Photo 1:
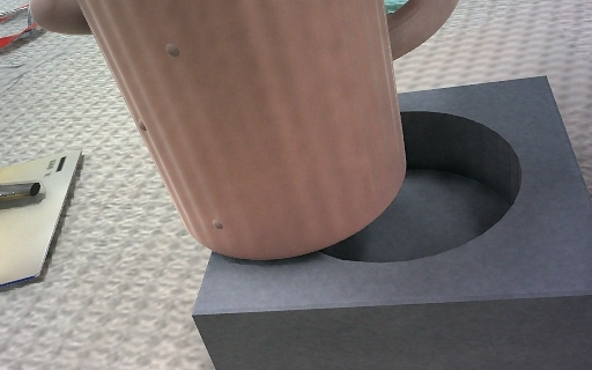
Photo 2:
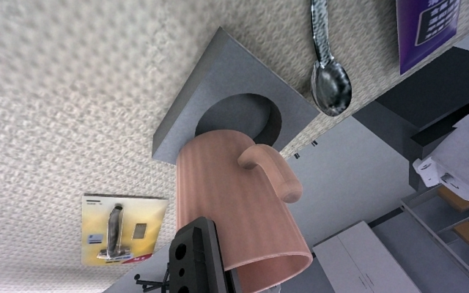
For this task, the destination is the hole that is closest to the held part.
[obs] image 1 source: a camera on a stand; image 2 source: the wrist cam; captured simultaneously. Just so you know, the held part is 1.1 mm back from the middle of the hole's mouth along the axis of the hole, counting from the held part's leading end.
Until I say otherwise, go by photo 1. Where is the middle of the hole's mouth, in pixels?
[392, 176]
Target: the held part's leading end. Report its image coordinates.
[292, 182]
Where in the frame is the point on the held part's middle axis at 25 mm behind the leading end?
[272, 118]
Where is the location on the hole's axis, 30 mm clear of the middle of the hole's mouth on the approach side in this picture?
[380, 94]
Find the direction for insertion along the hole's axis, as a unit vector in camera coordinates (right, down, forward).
[0.21, 0.79, 0.58]
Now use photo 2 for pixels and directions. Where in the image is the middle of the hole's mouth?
[239, 135]
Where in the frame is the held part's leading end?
[218, 160]
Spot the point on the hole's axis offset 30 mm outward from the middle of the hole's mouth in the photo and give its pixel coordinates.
[250, 159]
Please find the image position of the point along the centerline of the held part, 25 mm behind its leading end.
[223, 182]
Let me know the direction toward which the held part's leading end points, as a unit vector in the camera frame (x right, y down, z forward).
[-0.23, -0.67, 0.70]
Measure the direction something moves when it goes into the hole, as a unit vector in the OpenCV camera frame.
[-0.26, -0.65, 0.71]
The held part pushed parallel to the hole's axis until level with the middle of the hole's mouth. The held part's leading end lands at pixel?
[218, 159]
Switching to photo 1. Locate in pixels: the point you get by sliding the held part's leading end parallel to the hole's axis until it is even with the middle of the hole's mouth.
[293, 185]
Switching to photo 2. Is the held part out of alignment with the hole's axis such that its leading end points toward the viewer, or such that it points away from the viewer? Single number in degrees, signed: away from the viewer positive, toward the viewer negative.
-1
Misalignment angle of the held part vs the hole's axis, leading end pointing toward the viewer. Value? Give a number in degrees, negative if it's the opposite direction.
1
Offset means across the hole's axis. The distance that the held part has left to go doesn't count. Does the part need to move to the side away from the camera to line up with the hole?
No
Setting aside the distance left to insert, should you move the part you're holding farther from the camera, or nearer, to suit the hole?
Nearer
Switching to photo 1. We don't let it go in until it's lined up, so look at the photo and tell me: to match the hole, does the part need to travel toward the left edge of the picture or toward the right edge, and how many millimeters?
Toward the right edge, 31.8 mm
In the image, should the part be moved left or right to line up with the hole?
Right
